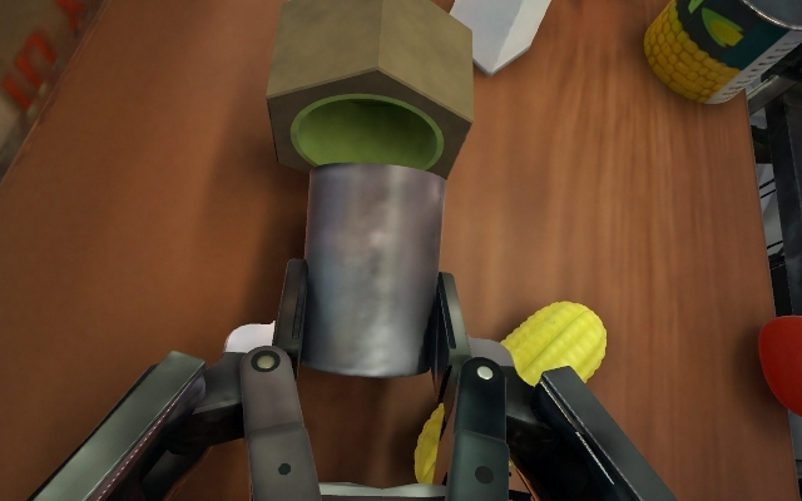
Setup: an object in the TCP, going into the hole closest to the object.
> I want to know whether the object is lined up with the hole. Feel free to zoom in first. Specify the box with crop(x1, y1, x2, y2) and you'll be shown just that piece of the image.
crop(170, 20, 580, 430)
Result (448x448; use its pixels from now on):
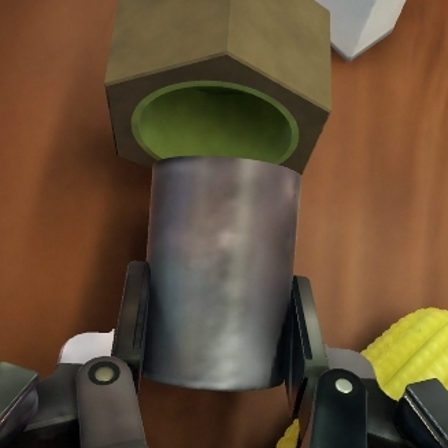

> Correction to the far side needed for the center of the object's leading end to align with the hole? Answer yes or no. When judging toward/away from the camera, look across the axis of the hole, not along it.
No

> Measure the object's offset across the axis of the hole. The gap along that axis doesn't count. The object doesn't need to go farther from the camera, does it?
No, it doesn't.

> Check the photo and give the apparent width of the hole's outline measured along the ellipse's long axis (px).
154 px

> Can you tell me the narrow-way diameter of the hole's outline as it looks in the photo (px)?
87 px

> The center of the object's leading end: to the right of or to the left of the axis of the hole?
Right

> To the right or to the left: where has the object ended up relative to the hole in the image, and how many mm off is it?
To the right, 4.5 mm

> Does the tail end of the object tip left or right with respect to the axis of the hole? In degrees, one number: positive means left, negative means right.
1

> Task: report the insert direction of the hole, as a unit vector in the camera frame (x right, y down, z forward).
[0.04, -0.93, 0.37]

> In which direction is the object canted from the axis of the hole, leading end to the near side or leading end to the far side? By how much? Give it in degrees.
Near side, 18 degrees

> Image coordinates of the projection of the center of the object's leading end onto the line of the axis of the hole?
(213, 165)

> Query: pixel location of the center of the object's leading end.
(227, 173)

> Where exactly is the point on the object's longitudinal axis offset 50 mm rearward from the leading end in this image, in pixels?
(214, 338)

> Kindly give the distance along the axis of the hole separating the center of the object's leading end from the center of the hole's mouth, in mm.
10.4 mm

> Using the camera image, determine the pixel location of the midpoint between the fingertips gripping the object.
(217, 290)

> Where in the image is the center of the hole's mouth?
(215, 136)

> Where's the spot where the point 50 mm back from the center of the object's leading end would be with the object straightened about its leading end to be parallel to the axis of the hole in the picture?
(217, 335)

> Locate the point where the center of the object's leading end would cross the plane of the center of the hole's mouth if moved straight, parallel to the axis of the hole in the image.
(229, 144)

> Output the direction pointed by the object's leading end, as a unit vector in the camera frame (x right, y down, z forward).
[0.08, -1.00, 0.06]

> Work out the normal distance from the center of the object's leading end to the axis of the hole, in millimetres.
5.9 mm
